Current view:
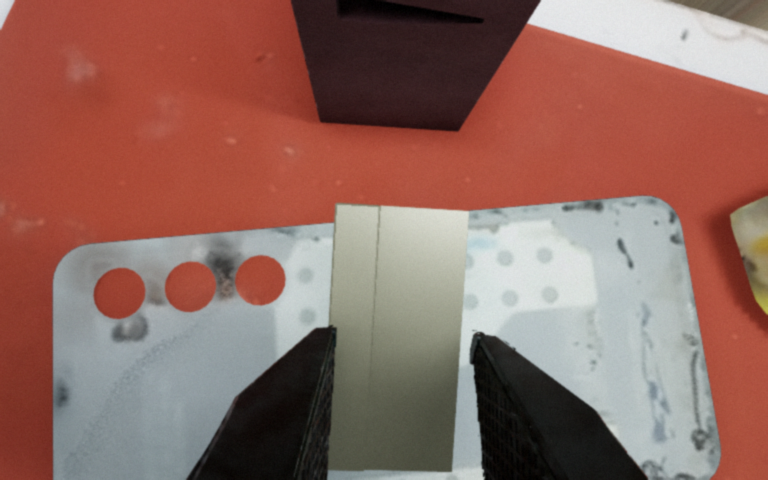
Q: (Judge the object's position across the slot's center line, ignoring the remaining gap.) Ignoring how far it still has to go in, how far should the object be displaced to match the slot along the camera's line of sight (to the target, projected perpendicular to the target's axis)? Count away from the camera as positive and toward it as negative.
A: +1.6 mm

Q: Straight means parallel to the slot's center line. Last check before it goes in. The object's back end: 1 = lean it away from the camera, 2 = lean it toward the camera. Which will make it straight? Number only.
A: 2
